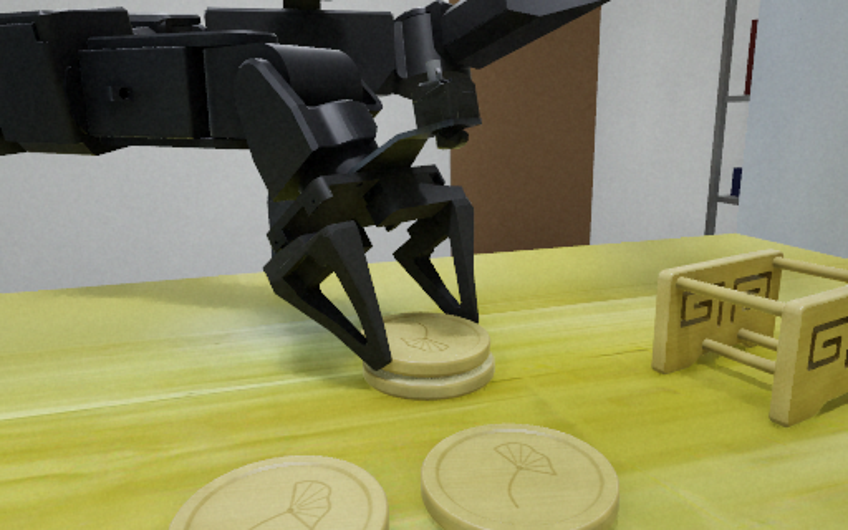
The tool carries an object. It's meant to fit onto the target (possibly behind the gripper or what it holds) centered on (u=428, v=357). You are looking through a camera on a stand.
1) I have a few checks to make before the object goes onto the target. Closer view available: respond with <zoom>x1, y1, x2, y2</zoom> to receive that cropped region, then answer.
<zoom>310, 190, 600, 480</zoom>
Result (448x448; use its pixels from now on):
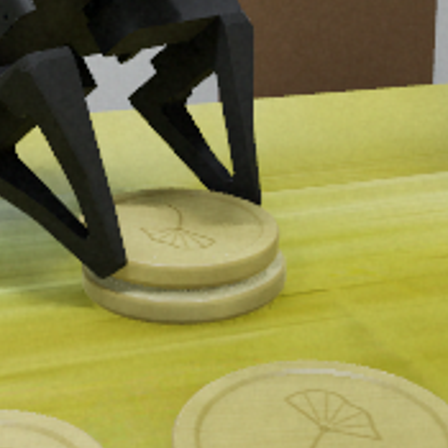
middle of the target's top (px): [183, 257]
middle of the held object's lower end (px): [177, 244]
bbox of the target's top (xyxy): [82, 222, 285, 301]
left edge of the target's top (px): [81, 259]
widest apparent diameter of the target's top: 203 px
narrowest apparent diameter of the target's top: 79 px
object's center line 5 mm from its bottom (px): [178, 232]
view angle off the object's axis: 65.8°
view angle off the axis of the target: 67.4°
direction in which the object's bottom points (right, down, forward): [-0.03, 0.96, 0.28]
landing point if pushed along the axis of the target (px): [177, 252]
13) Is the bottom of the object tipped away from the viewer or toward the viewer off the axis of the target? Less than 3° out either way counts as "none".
none
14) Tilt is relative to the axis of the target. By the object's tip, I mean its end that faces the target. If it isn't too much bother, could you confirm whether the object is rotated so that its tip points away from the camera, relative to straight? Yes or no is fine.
Yes
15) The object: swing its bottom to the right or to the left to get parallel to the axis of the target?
right
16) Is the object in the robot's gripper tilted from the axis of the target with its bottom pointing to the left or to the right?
left
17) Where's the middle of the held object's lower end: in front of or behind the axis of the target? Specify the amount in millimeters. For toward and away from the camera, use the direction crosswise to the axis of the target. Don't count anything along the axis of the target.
Can't tell exactly from this view: somewhere between 1 mm in front and 10 mm behind. I'd look again from closer, or from another side.
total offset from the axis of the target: 6 mm
